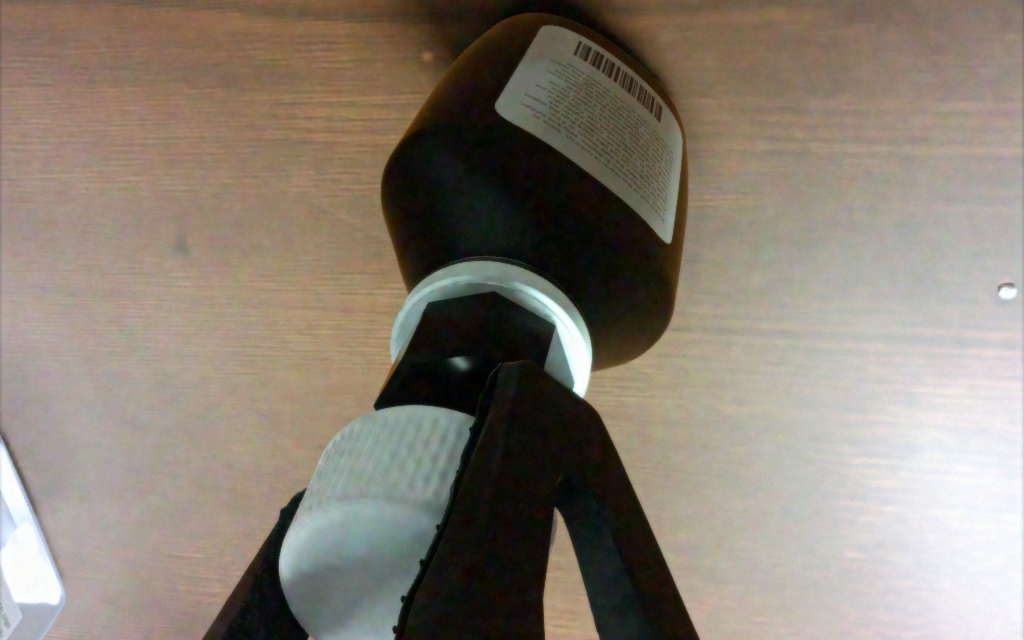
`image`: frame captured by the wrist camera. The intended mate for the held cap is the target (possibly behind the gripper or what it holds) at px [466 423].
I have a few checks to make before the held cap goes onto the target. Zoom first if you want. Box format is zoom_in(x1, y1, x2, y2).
zoom_in(250, 220, 670, 640)
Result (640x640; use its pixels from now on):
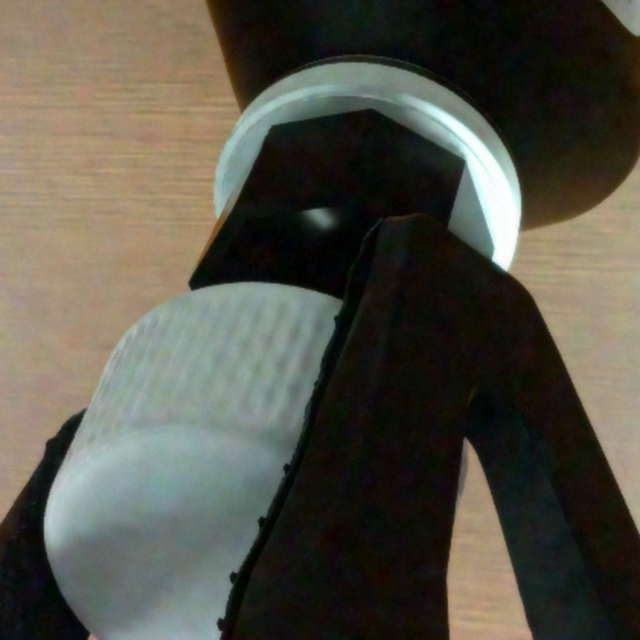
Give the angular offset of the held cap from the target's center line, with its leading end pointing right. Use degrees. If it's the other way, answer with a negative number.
-0.3
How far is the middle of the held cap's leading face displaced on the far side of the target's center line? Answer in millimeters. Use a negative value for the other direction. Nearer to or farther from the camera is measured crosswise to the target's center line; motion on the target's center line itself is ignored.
+2.8
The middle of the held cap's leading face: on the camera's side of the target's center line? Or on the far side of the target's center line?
far side
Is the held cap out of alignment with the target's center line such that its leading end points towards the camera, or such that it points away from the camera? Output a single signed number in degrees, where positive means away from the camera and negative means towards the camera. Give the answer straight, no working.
+1.2
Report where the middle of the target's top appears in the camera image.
(330, 309)
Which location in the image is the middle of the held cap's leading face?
(282, 434)
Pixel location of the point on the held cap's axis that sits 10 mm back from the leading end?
(252, 519)
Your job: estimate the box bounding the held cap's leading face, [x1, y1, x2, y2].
[102, 282, 468, 572]
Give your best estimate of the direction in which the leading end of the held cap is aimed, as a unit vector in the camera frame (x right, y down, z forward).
[0.17, -0.52, 0.84]
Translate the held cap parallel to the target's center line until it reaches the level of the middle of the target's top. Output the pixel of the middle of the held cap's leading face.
(319, 332)
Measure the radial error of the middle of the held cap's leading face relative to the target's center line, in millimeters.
2.8
